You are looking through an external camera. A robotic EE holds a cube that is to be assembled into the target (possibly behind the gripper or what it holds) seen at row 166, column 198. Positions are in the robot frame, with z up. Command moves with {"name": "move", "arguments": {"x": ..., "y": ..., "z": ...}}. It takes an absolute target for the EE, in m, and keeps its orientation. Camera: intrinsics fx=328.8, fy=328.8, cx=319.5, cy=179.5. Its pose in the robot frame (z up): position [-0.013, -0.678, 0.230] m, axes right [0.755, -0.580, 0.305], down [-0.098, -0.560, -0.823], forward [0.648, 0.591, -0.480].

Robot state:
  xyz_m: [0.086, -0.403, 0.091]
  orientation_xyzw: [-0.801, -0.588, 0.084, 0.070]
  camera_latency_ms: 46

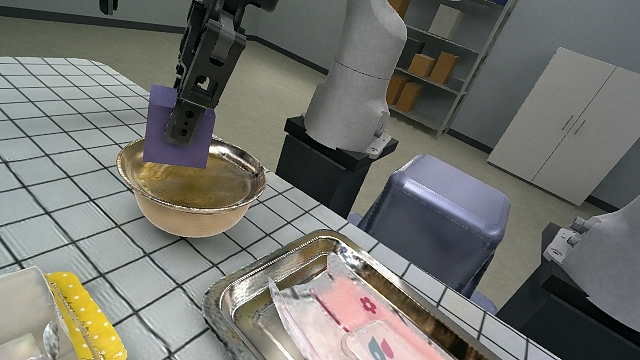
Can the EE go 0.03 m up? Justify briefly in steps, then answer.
Now at [0.086, -0.403, 0.091]
Move by [0.000, 0.000, 0.030]
x: 0.086 + 0.000 = 0.086
y: -0.403 + 0.000 = -0.403
z: 0.091 + 0.030 = 0.121
So: {"name": "move", "arguments": {"x": 0.086, "y": -0.403, "z": 0.121}}
